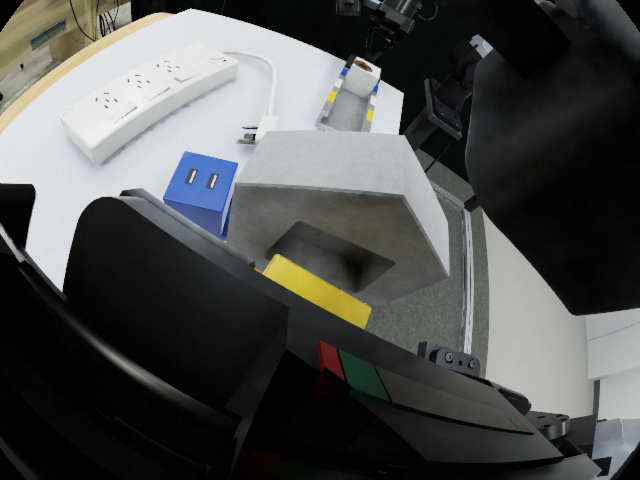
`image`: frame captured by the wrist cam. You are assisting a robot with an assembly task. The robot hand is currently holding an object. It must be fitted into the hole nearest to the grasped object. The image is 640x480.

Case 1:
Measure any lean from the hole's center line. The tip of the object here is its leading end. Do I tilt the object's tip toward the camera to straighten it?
No.

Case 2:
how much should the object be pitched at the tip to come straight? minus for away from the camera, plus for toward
-3°

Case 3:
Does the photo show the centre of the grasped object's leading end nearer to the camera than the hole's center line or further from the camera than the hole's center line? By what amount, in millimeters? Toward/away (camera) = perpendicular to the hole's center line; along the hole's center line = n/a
Further, 4.1 mm

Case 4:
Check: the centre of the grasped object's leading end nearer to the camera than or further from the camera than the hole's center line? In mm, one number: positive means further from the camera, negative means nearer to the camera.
4.1

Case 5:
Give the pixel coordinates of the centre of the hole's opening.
(328, 262)

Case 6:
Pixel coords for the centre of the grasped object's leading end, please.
(310, 290)

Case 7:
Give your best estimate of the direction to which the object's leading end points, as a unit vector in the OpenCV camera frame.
[0.41, -0.79, 0.45]

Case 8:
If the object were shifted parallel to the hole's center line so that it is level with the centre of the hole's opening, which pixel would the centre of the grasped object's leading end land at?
(317, 263)
